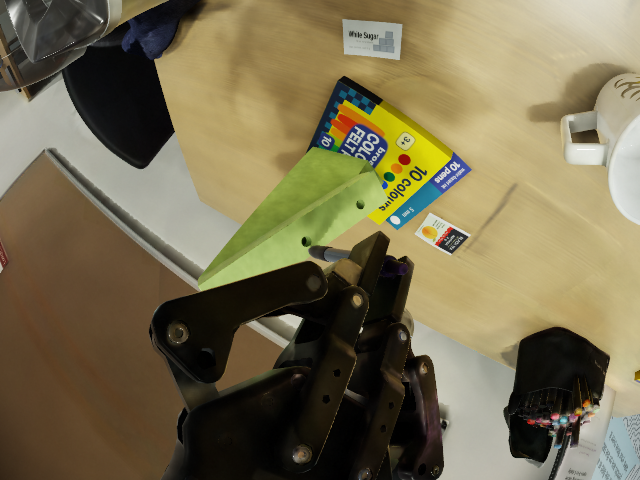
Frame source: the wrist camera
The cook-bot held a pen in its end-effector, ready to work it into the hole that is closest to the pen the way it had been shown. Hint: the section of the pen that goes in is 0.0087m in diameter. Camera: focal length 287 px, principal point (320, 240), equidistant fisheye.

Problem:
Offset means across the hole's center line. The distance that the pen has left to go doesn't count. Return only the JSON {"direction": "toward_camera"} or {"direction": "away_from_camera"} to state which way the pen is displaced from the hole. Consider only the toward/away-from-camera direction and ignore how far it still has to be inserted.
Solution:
{"direction": "away_from_camera"}
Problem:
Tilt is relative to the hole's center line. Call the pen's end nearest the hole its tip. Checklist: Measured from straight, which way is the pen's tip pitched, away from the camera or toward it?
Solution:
The tip is pitched 6° away from the camera.
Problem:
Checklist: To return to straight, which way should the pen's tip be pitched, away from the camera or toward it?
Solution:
The tip should be pitched 6° toward the camera.
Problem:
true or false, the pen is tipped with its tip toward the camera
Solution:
false
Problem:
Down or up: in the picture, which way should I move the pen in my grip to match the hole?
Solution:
up
